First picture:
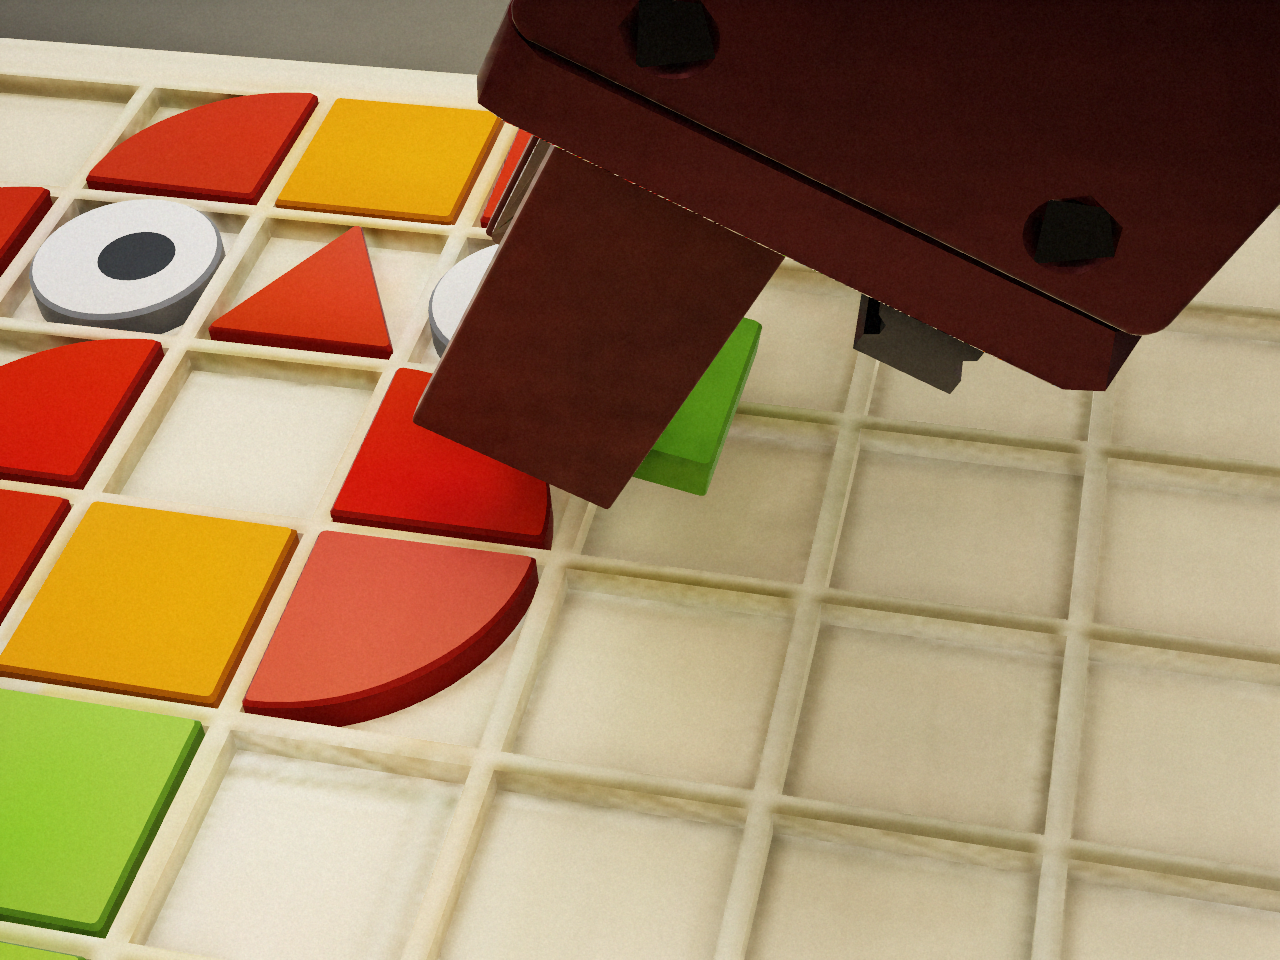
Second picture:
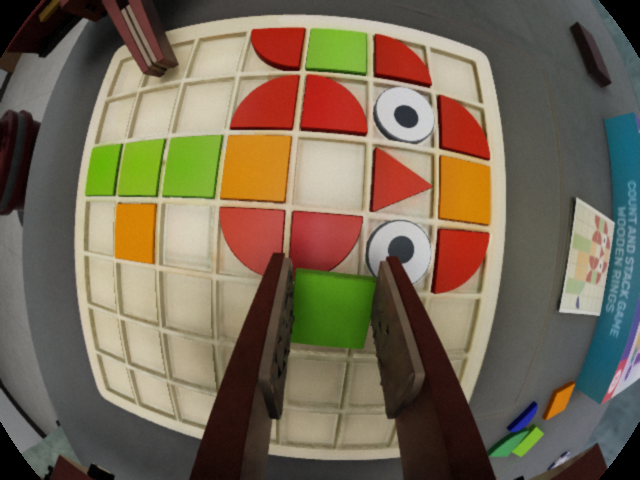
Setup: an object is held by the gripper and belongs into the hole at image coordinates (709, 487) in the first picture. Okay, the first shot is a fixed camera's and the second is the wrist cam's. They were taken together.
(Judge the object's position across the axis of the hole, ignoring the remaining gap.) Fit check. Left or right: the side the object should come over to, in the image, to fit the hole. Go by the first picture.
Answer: Right

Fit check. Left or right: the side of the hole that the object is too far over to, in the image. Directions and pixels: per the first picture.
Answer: Left

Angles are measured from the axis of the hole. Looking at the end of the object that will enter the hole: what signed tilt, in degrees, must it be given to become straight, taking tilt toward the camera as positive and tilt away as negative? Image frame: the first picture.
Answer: 1.5°

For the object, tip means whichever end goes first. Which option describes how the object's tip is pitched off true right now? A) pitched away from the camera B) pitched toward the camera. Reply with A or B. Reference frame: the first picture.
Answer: A

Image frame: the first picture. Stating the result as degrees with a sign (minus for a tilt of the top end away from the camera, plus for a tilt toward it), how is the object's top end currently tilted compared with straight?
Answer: +1.5°

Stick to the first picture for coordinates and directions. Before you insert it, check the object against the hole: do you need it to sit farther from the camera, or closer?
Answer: Closer

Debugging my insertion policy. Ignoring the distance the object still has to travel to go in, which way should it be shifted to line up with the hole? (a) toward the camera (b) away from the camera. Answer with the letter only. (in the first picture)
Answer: a

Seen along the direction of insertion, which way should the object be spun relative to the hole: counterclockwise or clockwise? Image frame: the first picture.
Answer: It should be spun counterclockwise.

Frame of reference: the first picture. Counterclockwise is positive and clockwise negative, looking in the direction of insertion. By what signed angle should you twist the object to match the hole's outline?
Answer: +2.2°

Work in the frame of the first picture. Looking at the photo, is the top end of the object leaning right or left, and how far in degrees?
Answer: Right, 9.5°

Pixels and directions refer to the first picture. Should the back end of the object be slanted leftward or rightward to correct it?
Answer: It should be slanted leftward.

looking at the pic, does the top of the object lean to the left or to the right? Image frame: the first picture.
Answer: right
